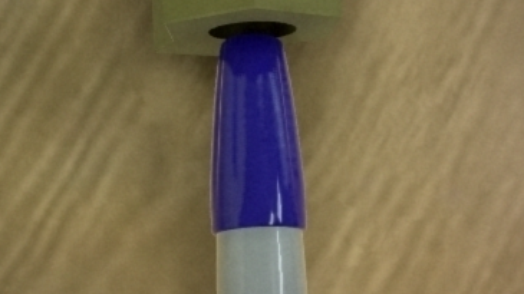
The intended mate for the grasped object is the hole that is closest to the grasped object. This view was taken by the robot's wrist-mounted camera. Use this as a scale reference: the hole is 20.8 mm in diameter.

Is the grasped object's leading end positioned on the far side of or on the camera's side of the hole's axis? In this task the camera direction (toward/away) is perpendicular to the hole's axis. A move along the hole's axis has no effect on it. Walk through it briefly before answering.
Leading end at (251, 46), hole at (252, 31)
Gap along the axis ≈ 2.8 mm
Pushed straight in, it lands at (251, 35)
Its miss has a component of 3.7 px away from the camera
Scale that way ≈ 0.89 px/mm
Offset = 3.7 / 0.89 = 4.2 mm
Final answer: far side

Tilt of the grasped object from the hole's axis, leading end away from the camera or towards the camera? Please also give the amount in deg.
away, 12°
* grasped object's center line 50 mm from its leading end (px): (260, 258)
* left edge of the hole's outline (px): (207, 33)
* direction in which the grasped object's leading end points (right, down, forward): [-0.04, -0.96, 0.28]
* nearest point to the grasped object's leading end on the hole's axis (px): (253, 43)
